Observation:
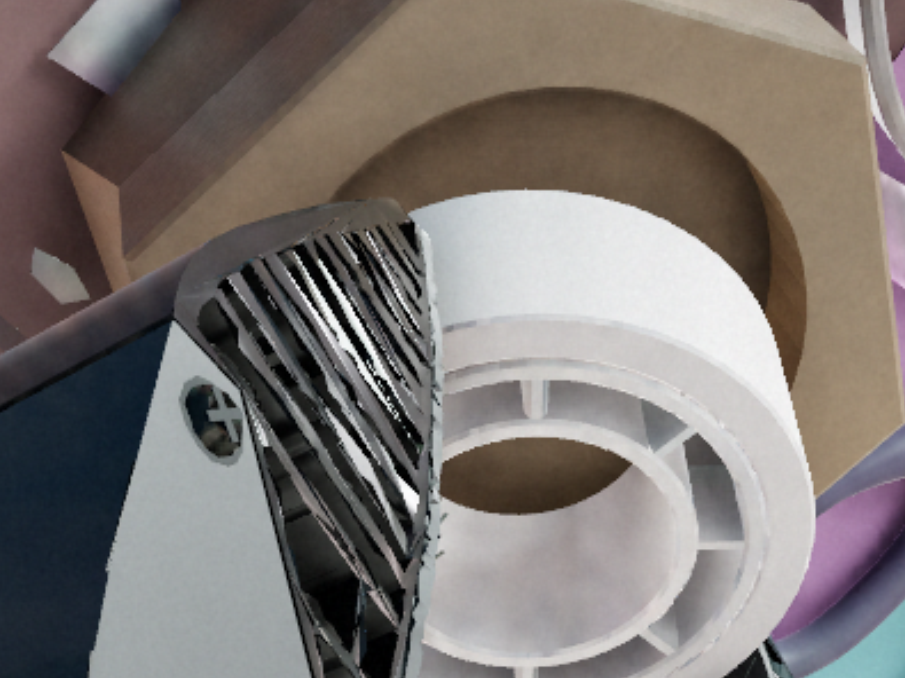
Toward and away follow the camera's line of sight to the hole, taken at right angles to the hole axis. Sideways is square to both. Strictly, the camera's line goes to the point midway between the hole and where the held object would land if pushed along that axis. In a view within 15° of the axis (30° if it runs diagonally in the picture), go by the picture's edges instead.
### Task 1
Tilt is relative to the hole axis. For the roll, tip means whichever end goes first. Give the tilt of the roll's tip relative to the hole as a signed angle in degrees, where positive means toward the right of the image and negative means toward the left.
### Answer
+11°
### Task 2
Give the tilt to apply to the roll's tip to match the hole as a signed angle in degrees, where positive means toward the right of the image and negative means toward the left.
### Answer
-11°
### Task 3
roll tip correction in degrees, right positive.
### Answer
-11
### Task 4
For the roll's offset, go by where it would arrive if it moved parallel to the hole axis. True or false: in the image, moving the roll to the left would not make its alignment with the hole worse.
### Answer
False
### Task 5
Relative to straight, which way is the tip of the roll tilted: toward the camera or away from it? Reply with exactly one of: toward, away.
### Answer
toward
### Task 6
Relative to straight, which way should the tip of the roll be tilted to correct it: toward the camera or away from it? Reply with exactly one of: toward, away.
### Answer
away
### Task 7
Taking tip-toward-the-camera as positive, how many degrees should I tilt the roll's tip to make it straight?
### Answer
-5 degrees
